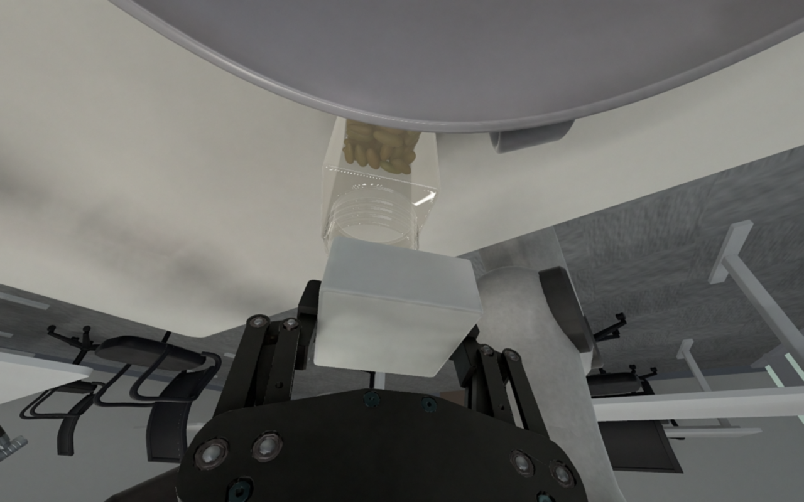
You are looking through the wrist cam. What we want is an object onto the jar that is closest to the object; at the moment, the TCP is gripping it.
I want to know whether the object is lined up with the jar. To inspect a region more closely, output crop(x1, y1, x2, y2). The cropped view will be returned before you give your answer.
crop(260, 140, 500, 380)
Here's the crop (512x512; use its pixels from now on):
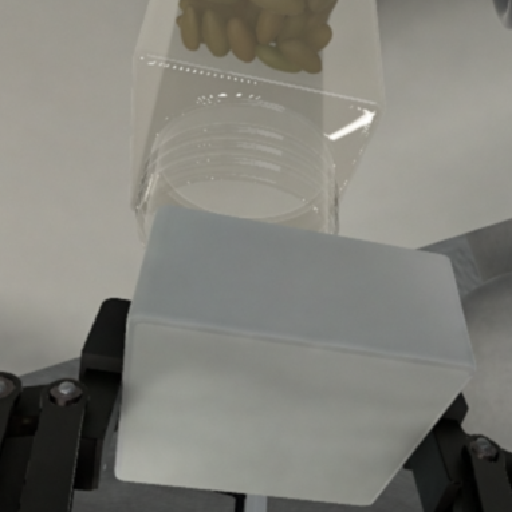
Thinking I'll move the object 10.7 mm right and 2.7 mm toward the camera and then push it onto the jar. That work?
No. That move goes the wrong way. Tilt the object's rear end 11 degrees away from the camera, pivoting on its leading end. Shift the object 10.7 mm left and 2.7 mm toward the camera. Then push it straight on.
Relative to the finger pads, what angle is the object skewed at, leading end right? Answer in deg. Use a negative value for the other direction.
0
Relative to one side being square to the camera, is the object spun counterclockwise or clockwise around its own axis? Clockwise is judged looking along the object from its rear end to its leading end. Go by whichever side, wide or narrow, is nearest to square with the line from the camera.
Clockwise
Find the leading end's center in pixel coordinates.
(278, 322)
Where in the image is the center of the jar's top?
(236, 241)
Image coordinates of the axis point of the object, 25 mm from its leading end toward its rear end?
(274, 427)
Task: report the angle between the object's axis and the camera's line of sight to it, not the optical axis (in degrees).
52 degrees
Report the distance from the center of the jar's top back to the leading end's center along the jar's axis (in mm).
18.8 mm
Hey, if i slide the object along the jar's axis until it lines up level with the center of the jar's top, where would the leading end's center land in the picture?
(281, 251)
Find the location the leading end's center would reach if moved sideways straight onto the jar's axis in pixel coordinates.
(229, 313)
